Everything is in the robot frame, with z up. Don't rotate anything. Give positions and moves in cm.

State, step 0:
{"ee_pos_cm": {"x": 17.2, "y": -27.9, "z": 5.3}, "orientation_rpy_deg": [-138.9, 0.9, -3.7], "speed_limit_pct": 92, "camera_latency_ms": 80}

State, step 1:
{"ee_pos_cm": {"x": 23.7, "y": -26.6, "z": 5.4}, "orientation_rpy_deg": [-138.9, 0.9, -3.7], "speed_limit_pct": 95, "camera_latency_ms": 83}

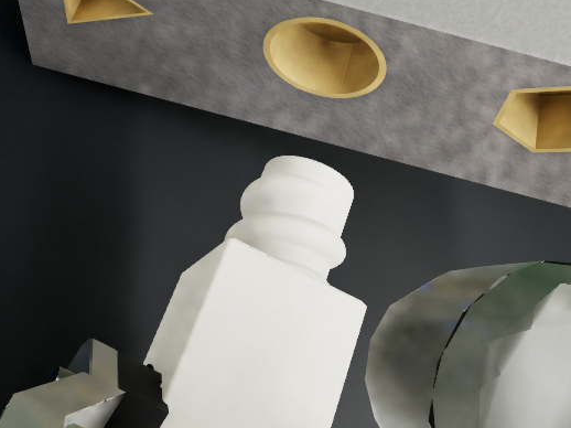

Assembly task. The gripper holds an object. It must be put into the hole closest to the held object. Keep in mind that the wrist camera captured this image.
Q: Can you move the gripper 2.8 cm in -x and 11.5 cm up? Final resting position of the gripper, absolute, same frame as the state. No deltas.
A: {"x": 20.9, "y": -26.6, "z": 16.9}
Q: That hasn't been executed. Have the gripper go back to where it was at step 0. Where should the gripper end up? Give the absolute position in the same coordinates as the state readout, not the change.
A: {"x": 17.2, "y": -27.9, "z": 5.3}
